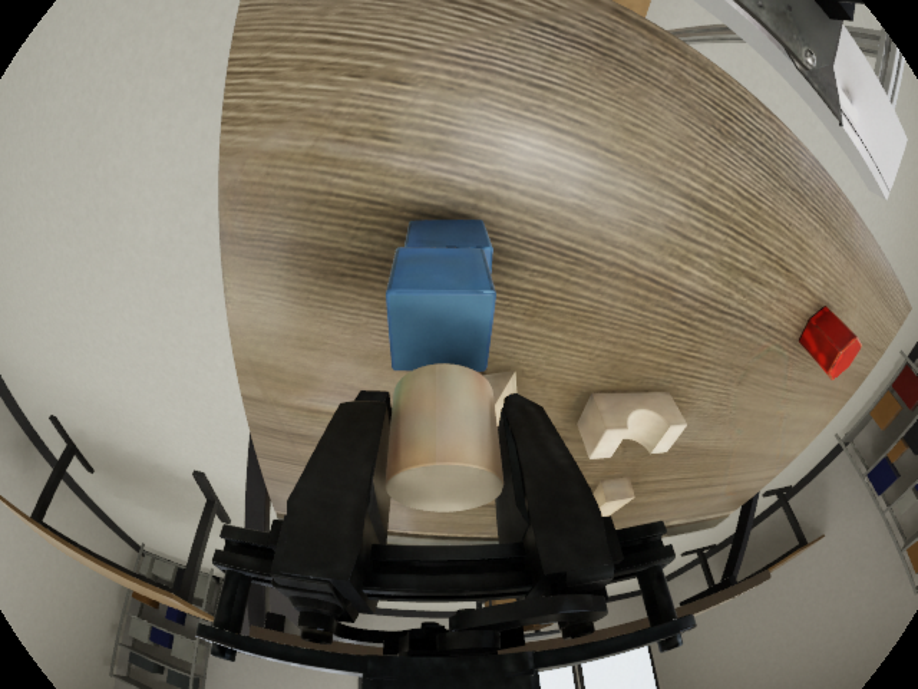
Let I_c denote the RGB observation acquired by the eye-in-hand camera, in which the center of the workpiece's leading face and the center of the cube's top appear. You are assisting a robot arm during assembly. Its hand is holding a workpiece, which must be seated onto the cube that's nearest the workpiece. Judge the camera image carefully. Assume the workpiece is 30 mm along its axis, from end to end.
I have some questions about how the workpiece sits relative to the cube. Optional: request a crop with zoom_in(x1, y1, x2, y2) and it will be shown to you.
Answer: zoom_in(320, 230, 620, 530)
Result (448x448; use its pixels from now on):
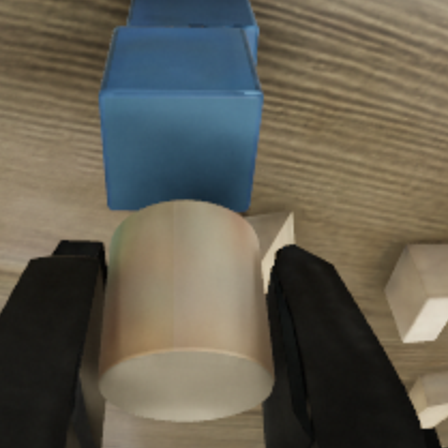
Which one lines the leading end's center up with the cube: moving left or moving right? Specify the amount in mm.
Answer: left, 0.4 mm
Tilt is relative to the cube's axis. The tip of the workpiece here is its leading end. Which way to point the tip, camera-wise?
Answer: Away from the camera.
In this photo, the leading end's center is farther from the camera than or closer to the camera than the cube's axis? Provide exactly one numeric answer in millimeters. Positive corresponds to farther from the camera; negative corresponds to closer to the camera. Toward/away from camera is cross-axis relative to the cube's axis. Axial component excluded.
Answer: 15.5
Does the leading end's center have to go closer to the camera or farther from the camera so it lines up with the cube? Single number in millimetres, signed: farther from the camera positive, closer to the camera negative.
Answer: -15.5
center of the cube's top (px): (179, 157)
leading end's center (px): (184, 249)
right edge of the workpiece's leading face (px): (258, 248)
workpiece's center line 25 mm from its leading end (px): (186, 366)
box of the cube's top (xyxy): [96, 90, 266, 214]
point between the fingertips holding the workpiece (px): (184, 292)
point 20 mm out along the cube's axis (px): (181, 233)
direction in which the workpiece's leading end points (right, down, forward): [-0.04, -0.69, 0.73]
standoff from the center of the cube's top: 9.0 mm
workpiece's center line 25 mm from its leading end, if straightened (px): (188, 359)
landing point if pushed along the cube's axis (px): (183, 218)
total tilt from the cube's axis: 5 degrees
